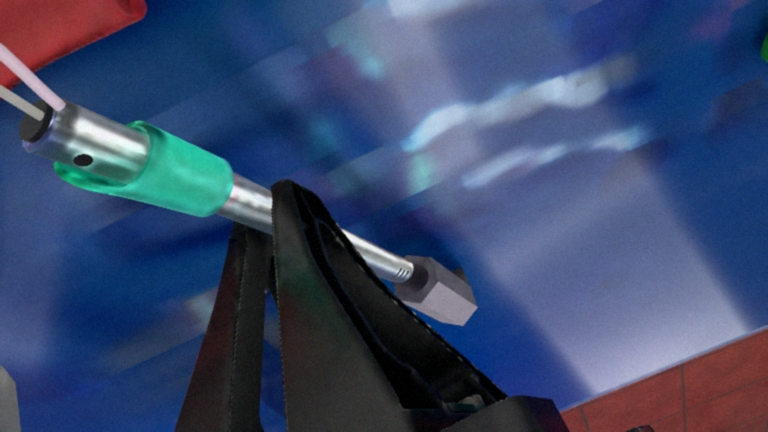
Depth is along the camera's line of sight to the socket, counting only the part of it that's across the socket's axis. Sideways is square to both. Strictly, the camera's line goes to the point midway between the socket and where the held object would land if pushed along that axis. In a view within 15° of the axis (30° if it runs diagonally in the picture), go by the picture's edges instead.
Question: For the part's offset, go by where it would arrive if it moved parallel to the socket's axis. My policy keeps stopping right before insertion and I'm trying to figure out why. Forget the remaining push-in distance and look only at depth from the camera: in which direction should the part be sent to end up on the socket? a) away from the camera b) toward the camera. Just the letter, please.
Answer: b
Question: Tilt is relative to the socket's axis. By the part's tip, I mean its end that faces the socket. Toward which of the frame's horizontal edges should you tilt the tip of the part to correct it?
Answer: Toward the bottom edge
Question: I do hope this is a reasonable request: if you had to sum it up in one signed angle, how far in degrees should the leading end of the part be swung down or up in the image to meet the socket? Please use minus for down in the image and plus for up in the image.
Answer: -4°
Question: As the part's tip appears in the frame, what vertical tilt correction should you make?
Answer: Tip tilted down
